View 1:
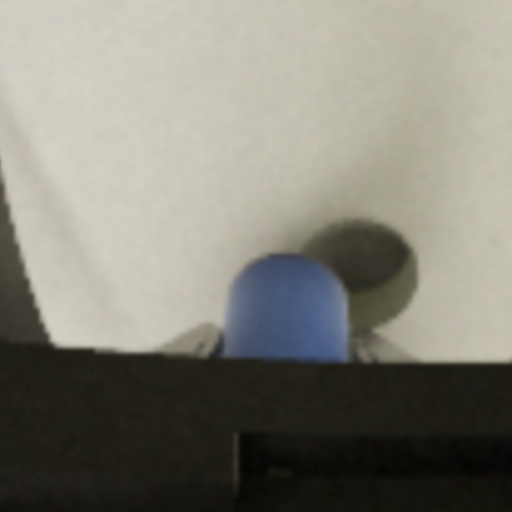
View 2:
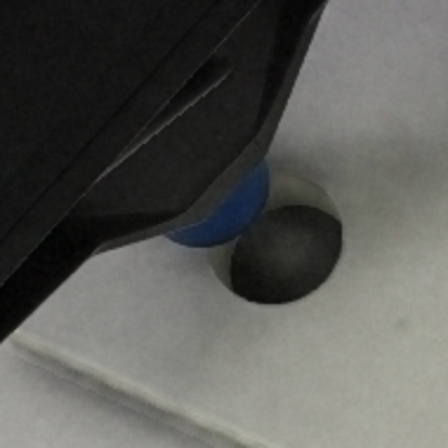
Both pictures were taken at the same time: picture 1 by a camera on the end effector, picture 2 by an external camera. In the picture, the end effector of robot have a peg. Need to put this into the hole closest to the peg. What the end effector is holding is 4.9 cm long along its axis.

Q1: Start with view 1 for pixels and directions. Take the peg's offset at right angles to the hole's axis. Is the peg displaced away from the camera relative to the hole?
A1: Yes

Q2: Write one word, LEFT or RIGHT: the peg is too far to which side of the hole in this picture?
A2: LEFT

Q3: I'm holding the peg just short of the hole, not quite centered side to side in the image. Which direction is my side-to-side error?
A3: Leftward.

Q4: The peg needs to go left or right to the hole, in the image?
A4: Right
